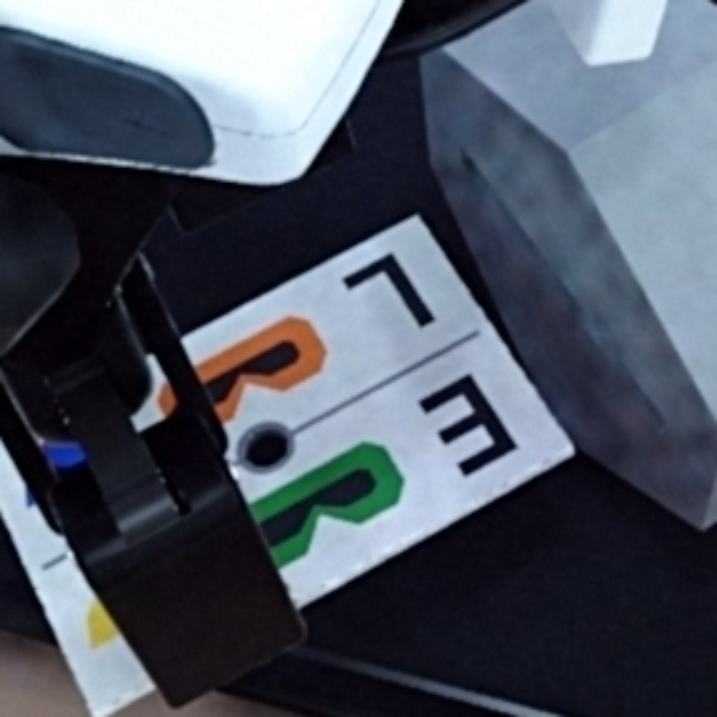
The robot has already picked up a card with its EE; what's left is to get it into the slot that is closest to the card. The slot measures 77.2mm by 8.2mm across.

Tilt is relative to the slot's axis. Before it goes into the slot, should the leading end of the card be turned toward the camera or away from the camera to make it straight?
away

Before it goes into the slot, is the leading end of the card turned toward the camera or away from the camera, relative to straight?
toward

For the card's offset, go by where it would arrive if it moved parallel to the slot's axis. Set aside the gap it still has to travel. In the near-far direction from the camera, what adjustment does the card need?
Move it nearer the camera.

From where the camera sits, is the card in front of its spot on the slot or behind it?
behind

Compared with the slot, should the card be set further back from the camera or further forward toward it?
Further forward

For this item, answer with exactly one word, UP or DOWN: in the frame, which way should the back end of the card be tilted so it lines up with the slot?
DOWN

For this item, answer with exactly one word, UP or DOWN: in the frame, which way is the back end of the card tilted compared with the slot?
UP
